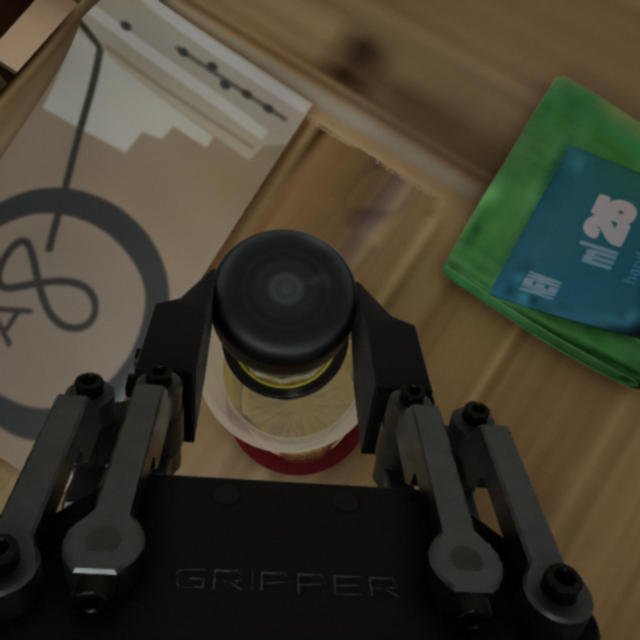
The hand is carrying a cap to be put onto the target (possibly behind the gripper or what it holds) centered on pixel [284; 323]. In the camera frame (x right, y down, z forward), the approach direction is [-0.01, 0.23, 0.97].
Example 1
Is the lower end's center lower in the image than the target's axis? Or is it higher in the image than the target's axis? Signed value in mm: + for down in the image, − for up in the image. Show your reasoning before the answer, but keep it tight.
Lower end at (283, 308), target at (284, 323)
Gap along the axis ≈ 17.0 mm
Pushed straight on, it lands at (285, 321)
Its miss has a component of 1.2 px up in the image
Scale that way ≈ 3.13 px/mm
Offset = 1.2 / 3.13 = 0.4 mm
So: -0.4
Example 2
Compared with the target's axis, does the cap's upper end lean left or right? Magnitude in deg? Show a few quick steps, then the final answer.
Lower end at (283, 308)
10 mm back along its center line: (285, 293)
If it were straight, that would be at (281, 299)
The difference has a component of 3.8 px right
At about 3.67 px/mm, that's 3.8 / 3.67 = 1.0 mm
Its upper end leans asin(1.0 / 10) = 6° that way, so its lower end points left
So: 6° right
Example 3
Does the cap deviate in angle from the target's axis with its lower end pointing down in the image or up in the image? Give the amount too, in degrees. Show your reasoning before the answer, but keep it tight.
Lower end at (283, 308)
10 mm back along its center line: (285, 293)
If it were straight, that would be at (281, 299)
The difference has a component of 5.7 px up in the image
At about 3.54 px/mm, that's 5.7 / 3.54 = 1.6 mm
Its upper end leans asin(1.6 / 10) = 9° that way, so its lower end points down in the image
So: 9° down
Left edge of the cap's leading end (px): (210, 305)
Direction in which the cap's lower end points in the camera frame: [-0.11, 0.38, 0.92]
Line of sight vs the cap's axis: 24°
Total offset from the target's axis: 0.4 mm
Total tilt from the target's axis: 11°
